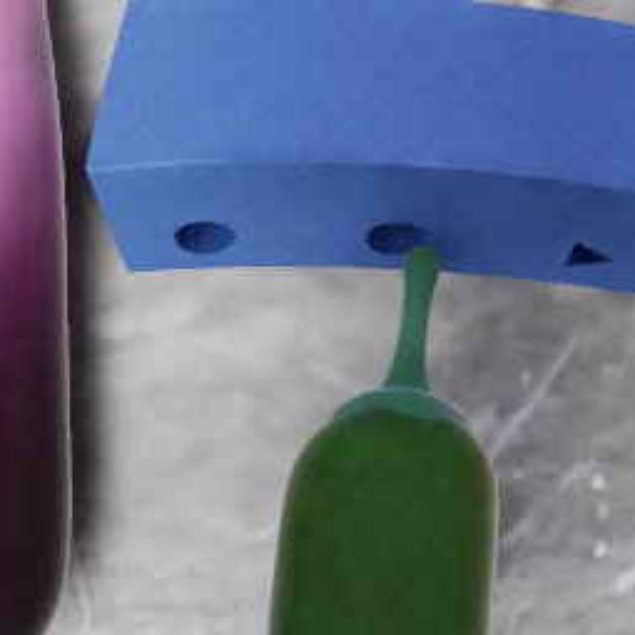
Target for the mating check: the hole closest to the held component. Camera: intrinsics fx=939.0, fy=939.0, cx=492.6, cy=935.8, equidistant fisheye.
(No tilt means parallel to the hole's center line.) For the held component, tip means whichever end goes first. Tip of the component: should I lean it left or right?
Left.
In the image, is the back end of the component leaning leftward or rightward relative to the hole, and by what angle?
Leftward, 3°
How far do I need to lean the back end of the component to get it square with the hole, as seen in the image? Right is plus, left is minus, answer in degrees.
3°
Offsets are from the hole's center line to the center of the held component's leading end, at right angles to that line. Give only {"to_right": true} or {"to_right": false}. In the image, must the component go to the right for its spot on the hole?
{"to_right": false}
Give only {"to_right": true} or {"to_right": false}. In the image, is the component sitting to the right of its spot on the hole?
{"to_right": true}
